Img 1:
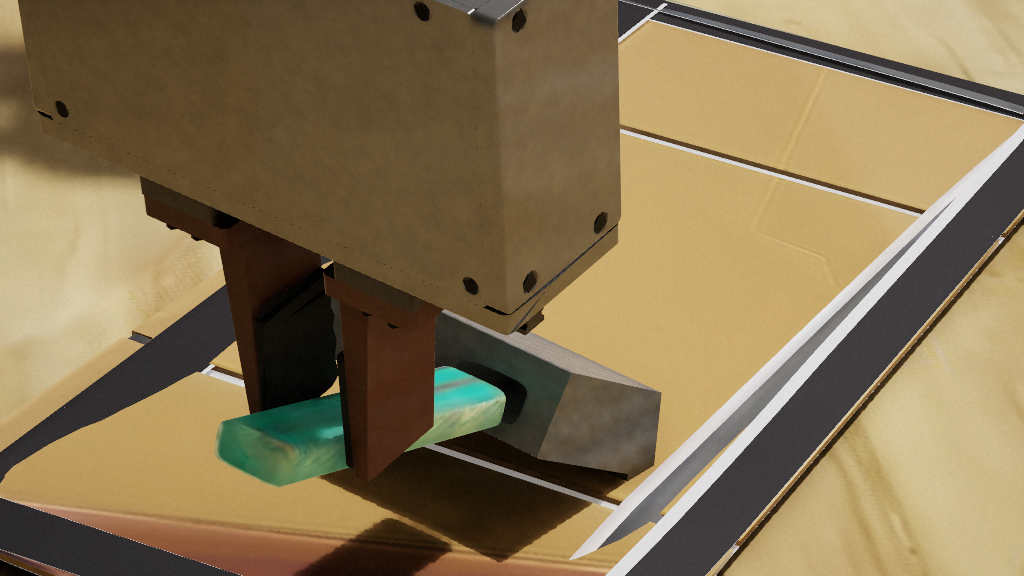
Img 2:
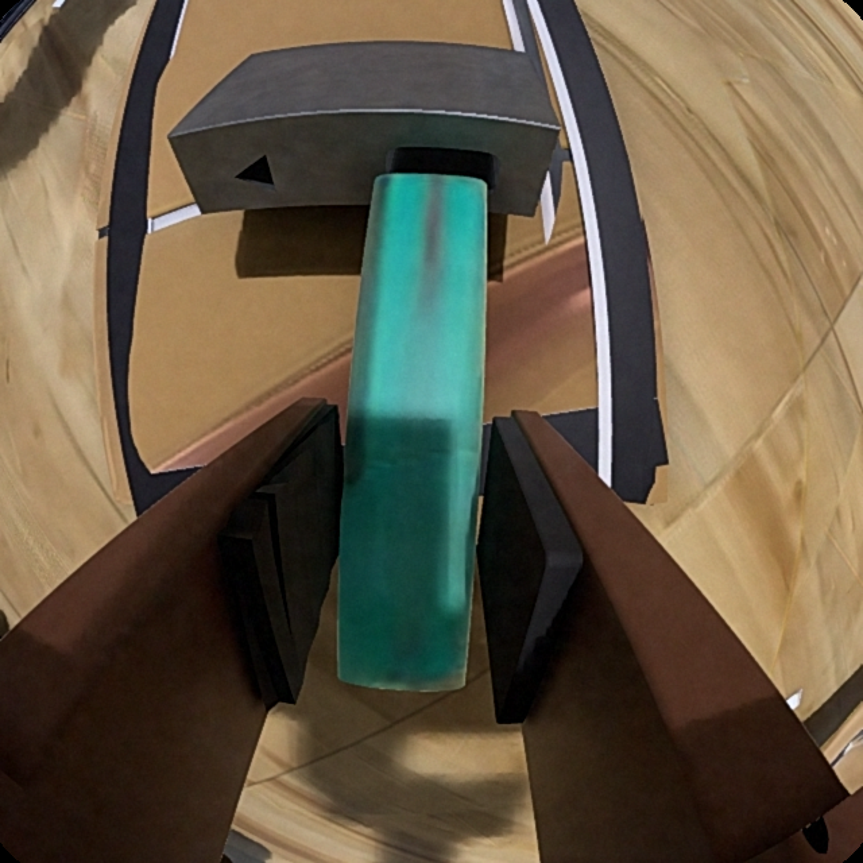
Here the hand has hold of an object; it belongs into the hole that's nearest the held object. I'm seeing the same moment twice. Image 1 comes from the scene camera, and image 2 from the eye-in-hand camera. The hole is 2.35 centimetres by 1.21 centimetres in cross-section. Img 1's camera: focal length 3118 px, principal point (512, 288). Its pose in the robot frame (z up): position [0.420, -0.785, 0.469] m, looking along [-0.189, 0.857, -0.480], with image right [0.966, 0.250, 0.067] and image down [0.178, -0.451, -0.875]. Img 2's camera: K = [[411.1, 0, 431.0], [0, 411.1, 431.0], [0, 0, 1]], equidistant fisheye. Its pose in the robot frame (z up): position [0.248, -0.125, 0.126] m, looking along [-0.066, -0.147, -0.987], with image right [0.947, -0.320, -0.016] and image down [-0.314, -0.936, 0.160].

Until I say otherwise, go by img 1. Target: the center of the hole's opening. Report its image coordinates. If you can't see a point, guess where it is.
(487, 391)
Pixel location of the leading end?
(473, 395)
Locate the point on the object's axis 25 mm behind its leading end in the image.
(419, 409)
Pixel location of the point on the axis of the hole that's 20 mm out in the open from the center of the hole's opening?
(450, 384)
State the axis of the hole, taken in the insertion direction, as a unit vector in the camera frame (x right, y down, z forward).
[0.48, 0.13, 0.87]
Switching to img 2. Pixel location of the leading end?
(430, 185)
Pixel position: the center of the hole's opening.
(442, 171)
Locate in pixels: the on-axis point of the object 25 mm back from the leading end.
(423, 289)
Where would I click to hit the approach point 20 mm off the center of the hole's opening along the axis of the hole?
(438, 231)
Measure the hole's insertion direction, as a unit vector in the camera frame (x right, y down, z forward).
[0.05, -0.94, 0.35]
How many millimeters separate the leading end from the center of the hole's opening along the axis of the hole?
2.4 mm
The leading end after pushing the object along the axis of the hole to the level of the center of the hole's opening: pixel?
(431, 178)
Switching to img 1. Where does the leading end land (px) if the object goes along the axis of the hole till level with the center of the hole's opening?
(477, 395)
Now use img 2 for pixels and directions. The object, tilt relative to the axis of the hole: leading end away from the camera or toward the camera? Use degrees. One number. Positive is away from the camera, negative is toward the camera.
-15
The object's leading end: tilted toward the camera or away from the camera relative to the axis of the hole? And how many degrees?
toward, 15 deg
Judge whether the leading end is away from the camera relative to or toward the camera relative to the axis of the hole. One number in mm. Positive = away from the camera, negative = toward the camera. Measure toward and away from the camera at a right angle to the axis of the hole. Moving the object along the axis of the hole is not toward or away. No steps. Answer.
+2.2
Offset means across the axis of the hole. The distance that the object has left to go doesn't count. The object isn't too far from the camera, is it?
Yes, it is.
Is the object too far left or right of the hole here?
left
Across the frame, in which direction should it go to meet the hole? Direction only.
right
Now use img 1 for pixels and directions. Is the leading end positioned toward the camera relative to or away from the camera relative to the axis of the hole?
away
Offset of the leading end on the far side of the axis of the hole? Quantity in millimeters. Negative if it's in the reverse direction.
+2.6
